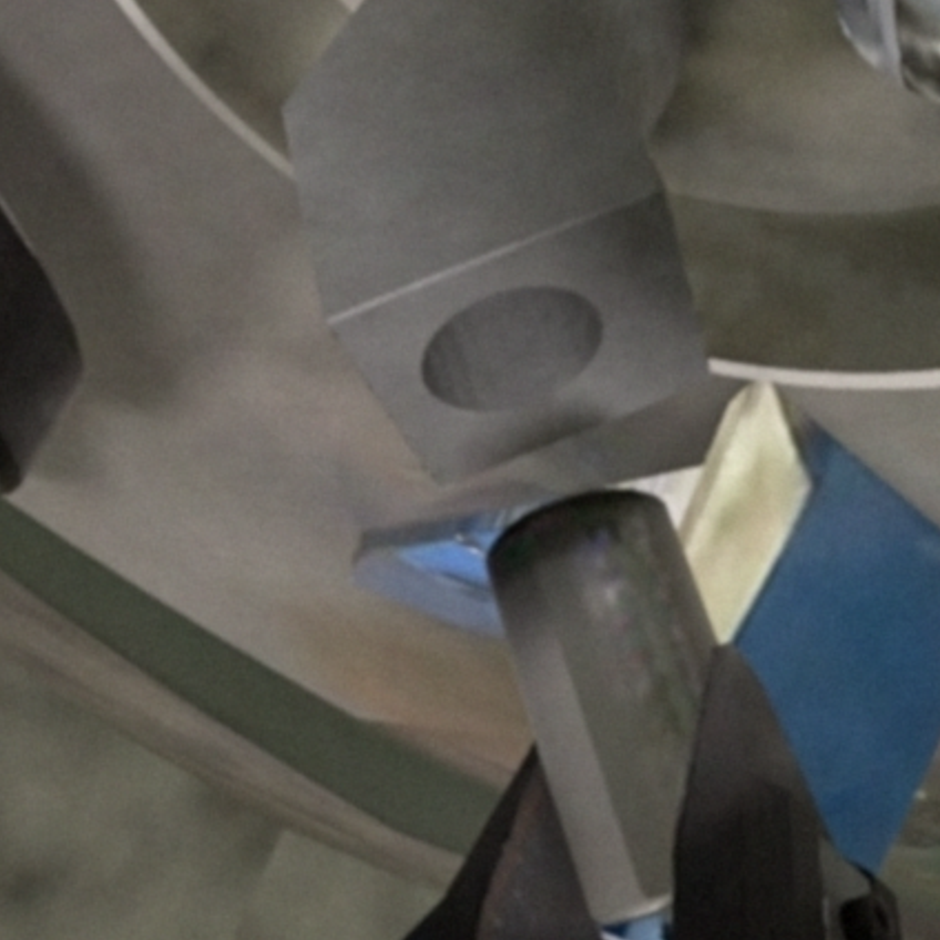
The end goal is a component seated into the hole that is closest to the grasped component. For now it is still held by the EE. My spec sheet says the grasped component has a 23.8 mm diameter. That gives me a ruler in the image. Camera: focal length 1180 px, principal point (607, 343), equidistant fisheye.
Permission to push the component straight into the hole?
No. Swing the component's back end 3.8° to the near side, pivoting on its leading end. Then push it straight in.
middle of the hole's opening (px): (513, 352)
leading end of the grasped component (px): (575, 533)
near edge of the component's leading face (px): (560, 493)
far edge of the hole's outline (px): (531, 403)
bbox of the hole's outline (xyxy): [420, 286, 603, 411]
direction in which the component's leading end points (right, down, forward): [-0.30, -0.79, 0.54]
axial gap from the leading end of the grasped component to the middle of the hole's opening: 30.1 mm
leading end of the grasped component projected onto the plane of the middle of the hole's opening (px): (510, 351)
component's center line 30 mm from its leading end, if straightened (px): (654, 751)
